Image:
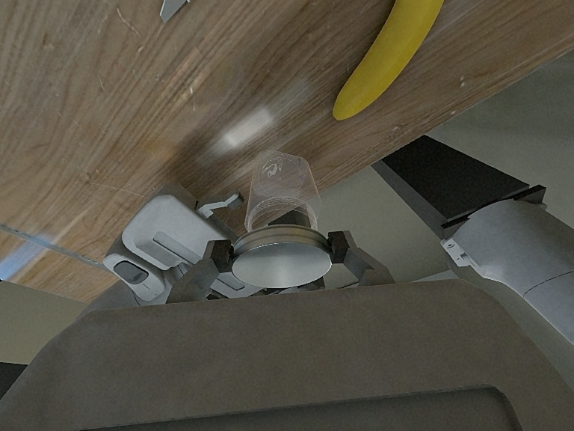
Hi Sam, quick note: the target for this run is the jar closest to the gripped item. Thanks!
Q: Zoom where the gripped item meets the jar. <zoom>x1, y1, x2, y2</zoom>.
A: <zoom>150, 130, 320, 300</zoom>
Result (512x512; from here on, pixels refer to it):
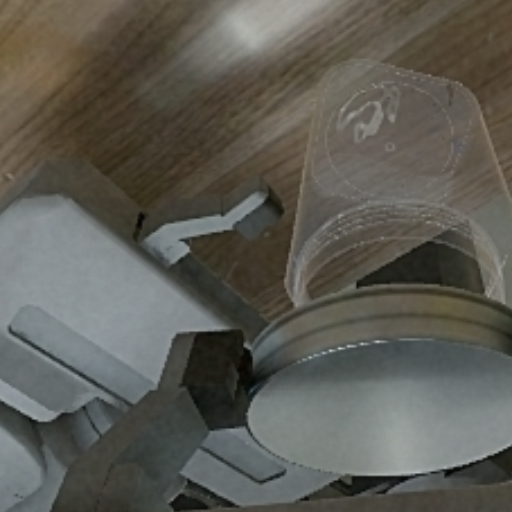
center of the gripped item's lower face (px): (395, 372)
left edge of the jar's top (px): (294, 325)
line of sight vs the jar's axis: 47 degrees
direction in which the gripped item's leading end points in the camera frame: [-0.07, -0.75, 0.66]
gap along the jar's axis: 36.8 mm
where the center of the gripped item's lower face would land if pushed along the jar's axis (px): (391, 285)
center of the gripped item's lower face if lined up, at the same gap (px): (407, 405)
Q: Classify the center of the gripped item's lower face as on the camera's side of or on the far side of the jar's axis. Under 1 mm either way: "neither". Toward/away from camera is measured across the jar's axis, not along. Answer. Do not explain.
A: camera's side
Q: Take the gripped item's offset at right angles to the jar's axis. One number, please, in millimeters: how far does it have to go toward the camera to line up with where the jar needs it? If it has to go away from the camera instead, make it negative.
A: -16.5 mm
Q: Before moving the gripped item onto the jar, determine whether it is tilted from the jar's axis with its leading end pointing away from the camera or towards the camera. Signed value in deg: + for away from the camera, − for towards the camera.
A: -8
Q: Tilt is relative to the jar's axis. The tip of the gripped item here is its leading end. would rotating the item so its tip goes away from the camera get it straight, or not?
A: yes
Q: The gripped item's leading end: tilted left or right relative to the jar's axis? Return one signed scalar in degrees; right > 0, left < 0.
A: 0
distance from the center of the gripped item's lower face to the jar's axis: 16.7 mm
